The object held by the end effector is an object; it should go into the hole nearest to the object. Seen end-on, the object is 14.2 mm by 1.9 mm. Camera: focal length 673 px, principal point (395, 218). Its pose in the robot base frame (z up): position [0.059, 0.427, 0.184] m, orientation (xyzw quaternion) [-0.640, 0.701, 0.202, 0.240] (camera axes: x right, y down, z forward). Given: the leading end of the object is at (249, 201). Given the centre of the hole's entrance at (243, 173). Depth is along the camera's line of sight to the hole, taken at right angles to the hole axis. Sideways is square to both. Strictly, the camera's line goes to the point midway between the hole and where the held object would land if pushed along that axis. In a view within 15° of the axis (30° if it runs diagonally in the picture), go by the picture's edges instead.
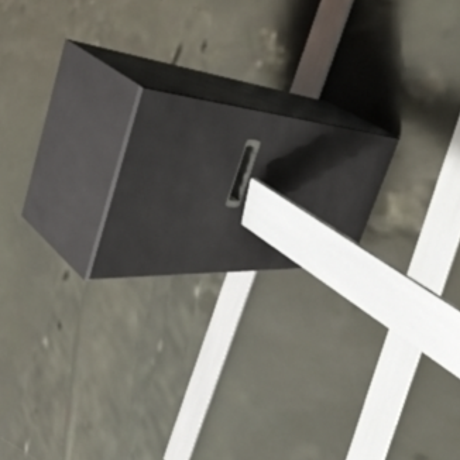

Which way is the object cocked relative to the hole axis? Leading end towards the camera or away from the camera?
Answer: Towards
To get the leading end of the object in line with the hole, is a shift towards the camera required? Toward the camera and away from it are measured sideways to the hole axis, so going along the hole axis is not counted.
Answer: Yes
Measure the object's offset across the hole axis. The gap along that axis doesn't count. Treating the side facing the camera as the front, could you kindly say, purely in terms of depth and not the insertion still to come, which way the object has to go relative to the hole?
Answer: Toward the front
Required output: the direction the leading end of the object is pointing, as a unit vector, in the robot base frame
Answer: [0.52, 0.85, 0.03]
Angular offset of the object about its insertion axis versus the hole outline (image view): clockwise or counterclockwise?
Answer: counterclockwise
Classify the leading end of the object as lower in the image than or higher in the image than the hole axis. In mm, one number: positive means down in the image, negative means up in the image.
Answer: 5.3
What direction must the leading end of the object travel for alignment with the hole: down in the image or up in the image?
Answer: Up
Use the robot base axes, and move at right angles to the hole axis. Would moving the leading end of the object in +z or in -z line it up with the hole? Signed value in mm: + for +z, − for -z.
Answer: 3.3
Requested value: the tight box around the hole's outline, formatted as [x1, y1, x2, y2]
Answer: [228, 145, 257, 201]
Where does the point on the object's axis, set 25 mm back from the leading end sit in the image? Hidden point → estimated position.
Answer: (309, 241)
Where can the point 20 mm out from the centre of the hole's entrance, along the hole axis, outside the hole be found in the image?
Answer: (289, 204)
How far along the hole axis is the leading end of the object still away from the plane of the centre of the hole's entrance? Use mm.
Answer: 2.2 mm
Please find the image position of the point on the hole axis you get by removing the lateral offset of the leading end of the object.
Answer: (247, 177)
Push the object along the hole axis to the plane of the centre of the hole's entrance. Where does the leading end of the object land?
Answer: (244, 197)
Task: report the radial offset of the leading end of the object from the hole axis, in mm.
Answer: 7.8
